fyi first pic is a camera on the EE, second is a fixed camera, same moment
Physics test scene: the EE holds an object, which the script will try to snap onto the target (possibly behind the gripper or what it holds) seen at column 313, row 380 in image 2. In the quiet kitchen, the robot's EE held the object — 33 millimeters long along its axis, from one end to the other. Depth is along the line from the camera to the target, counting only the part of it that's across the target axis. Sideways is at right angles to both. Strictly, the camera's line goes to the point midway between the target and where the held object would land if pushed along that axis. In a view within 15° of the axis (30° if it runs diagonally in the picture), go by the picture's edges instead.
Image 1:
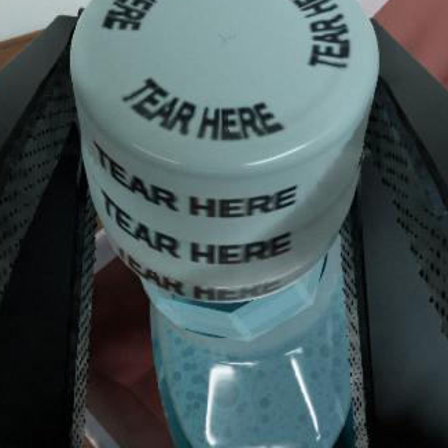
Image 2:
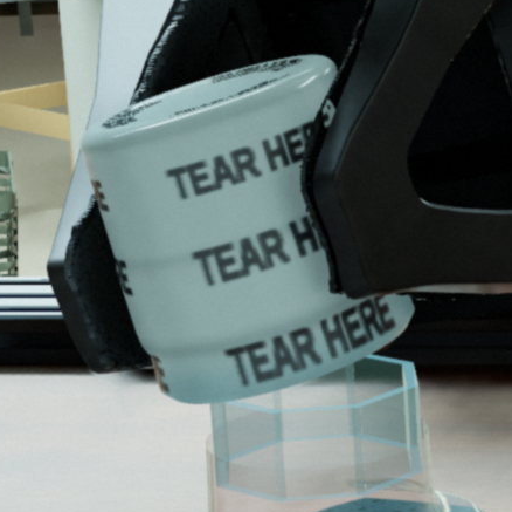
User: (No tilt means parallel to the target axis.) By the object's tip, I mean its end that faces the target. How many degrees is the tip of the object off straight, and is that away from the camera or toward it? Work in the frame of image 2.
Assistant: 2°, toward the camera
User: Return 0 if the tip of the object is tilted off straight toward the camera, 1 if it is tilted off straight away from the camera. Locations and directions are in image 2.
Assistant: 0
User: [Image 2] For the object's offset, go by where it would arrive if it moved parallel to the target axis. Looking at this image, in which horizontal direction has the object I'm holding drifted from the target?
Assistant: To the left.
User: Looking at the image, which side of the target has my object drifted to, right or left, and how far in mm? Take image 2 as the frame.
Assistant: Left, 2.6 mm
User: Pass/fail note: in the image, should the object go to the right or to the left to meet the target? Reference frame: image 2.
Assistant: To the right
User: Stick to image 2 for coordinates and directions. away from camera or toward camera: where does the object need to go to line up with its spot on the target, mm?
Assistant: away from camera, 2.6 mm
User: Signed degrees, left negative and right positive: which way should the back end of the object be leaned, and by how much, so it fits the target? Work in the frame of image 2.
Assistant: +14°
